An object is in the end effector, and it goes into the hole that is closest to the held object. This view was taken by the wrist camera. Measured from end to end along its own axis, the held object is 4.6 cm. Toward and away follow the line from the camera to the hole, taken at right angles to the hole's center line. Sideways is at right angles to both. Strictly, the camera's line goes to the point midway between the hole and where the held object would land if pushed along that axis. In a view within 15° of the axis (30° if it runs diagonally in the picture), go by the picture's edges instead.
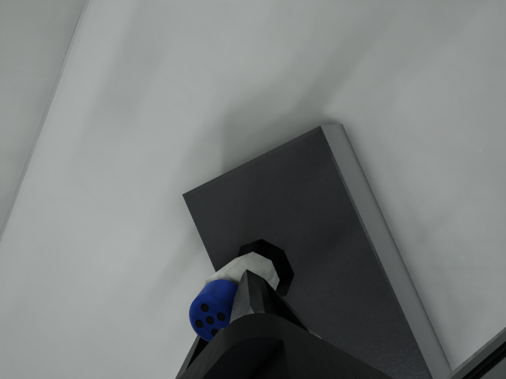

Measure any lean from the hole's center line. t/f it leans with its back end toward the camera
true
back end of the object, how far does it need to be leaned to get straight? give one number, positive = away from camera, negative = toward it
+7.8°
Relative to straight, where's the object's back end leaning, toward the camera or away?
It's leaning toward the camera.
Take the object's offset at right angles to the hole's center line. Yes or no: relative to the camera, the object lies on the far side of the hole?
Yes
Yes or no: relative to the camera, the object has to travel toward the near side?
Yes
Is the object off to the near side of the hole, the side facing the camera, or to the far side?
far
